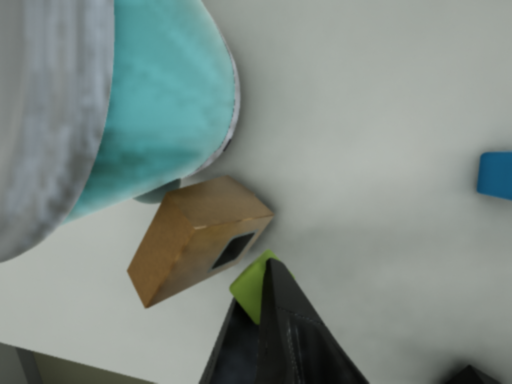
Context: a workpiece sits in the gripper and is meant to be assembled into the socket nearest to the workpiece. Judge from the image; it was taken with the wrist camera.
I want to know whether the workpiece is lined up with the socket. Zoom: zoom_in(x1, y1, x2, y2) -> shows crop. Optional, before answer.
zoom_in(190, 210, 300, 320)
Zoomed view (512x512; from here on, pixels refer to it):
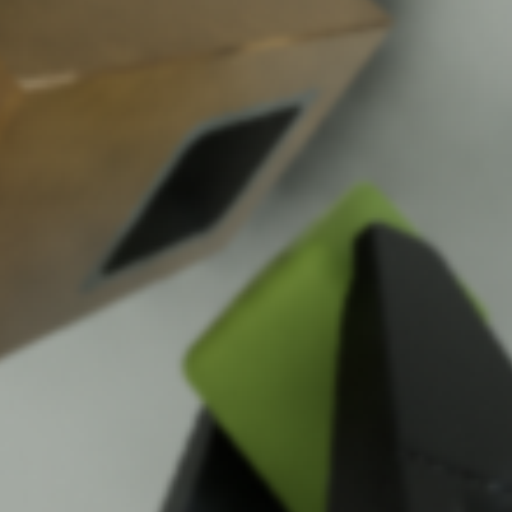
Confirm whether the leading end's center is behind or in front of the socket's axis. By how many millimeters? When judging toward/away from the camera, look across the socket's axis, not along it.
Hard to tell from this view: probably between 11.0 mm in front and 1.0 mm in front. A closer look or another angle would help.
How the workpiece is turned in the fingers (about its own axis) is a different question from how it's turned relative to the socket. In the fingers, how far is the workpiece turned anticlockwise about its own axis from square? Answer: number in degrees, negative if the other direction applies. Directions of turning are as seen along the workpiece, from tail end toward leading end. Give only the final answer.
-14
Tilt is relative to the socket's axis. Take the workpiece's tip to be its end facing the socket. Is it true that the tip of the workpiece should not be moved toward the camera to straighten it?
Yes
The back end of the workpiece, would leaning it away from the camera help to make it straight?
No
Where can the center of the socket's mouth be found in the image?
(207, 185)
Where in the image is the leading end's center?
(275, 262)
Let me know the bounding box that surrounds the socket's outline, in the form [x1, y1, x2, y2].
[93, 101, 308, 281]
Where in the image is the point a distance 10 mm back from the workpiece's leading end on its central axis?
(326, 322)
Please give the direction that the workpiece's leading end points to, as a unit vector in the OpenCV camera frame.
[-0.67, -0.71, 0.20]
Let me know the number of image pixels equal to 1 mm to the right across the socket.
7.2
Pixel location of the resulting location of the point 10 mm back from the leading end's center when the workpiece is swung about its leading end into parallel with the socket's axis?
(326, 322)
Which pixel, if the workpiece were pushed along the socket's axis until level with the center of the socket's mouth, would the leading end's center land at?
(203, 176)
